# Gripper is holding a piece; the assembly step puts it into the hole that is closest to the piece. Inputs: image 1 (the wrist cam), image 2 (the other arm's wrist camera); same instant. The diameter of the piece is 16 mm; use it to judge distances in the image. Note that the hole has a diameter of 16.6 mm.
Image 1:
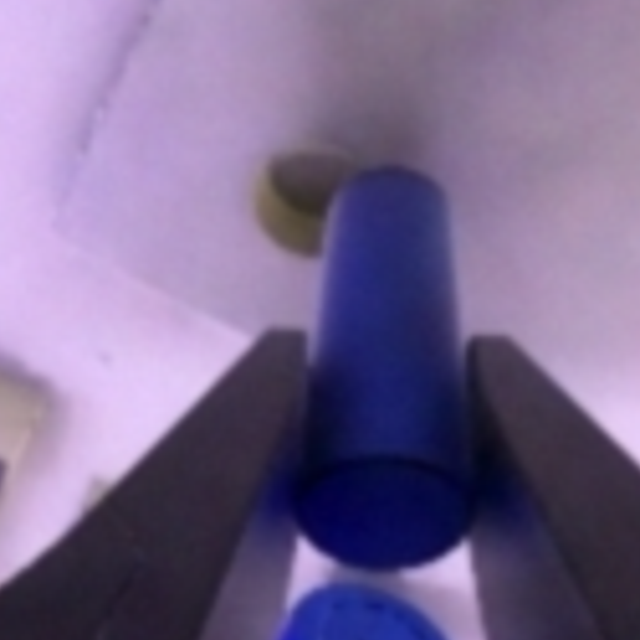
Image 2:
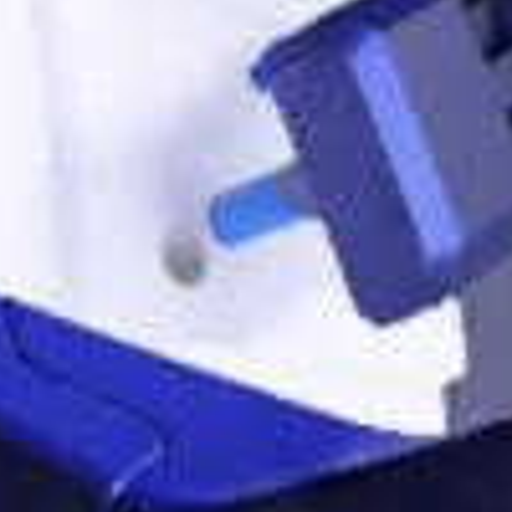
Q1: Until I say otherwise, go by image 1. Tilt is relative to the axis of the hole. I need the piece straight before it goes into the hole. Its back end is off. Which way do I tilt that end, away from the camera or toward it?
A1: Toward the camera.
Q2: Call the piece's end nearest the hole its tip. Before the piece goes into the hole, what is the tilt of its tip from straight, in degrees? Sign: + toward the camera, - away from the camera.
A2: +10°
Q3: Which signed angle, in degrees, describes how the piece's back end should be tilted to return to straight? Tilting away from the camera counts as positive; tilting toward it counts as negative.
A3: -10°
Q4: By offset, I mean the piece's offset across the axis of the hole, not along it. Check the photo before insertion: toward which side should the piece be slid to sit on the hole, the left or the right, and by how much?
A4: The left, 10.3 mm
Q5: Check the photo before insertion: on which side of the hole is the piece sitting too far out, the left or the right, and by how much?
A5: The right, 10.3 mm
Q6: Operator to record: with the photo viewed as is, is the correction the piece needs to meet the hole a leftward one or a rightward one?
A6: Leftward
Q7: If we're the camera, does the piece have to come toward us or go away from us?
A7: away from us
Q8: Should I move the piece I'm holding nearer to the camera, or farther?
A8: I should move it farther.
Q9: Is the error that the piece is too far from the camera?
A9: No
